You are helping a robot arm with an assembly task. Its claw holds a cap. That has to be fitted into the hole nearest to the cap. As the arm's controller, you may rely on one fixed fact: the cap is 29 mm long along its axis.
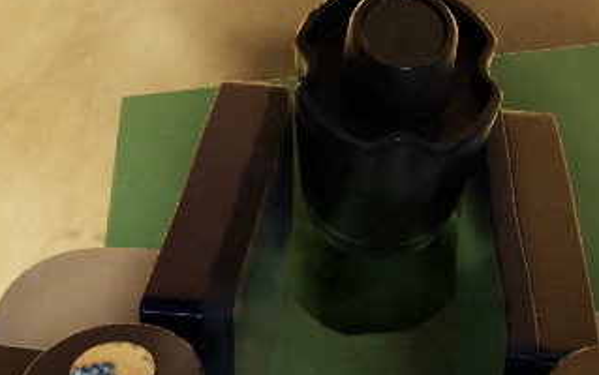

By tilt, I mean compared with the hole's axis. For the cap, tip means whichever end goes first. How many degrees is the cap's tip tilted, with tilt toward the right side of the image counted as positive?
-12°
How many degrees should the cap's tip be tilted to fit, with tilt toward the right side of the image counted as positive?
12°
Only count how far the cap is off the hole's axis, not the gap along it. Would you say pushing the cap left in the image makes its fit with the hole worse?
No
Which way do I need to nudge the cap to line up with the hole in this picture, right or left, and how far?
Left, 2 mm
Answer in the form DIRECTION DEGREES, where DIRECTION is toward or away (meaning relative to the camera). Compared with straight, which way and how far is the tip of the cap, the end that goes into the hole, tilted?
away 4
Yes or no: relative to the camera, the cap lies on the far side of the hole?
No
